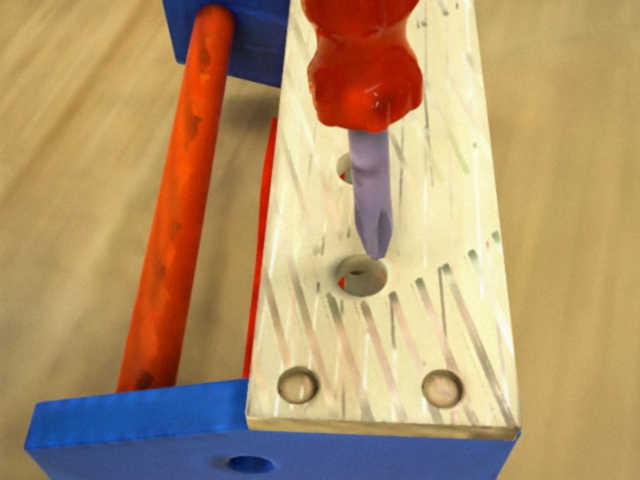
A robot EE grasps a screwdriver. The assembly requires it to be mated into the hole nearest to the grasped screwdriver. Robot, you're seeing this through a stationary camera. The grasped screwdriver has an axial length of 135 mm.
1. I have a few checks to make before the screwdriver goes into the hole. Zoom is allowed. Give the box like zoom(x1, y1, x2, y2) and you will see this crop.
zoom(310, 150, 470, 310)
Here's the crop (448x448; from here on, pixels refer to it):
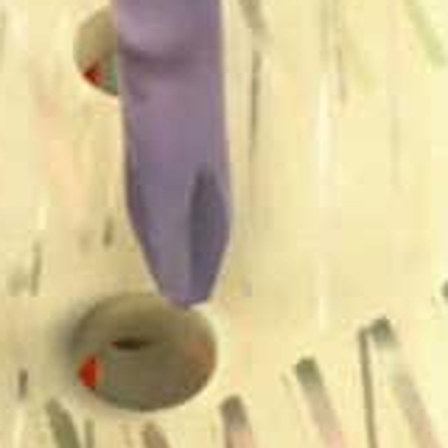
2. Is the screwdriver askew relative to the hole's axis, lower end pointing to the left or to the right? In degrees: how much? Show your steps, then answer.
Lower end at (186, 295)
30 mm back along its center line: (170, 78)
If it were straight, that would be at (202, 100)
The difference has a component of 33.4 px to the left
At about 11.45 px/mm, that's 33.4 / 11.45 = 2.9 mm
Its tail end leans asin(2.9 / 30) = 6° that way, so its lower end points to the right
Final answer: Right, 6 deg
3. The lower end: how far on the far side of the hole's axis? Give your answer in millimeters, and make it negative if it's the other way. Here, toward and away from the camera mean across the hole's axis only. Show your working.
Lower end at (186, 295), hole at (145, 348)
Gap along the axis ≈ 9.4 mm
Pushed straight in, it lands at (181, 347)
Its miss has a component of 3.7 px further from the camera
Scale that way ≈ 8.21 px/mm
Offset = 3.7 / 8.21 = 0.5 mm
Final answer: 0.5
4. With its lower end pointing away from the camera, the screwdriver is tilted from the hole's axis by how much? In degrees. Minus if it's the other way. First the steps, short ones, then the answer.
If it were straight, the screwdriver would be seen about 35° from end-on
It's seen about 40° from end-on
Its tail end leans 40 - 35 = 5° further from the camera, so its lower end points nearer to the camera
Final answer: -5
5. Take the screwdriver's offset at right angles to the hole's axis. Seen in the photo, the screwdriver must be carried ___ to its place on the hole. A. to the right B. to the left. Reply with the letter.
B
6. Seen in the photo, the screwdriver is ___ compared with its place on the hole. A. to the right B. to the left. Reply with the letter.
A
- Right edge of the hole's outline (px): (217, 354)
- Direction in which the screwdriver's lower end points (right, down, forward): [0.10, 0.65, 0.75]
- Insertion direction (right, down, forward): [0.01, 0.58, 0.81]
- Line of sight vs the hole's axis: 33 deg
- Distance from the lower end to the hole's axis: 3.7 mm
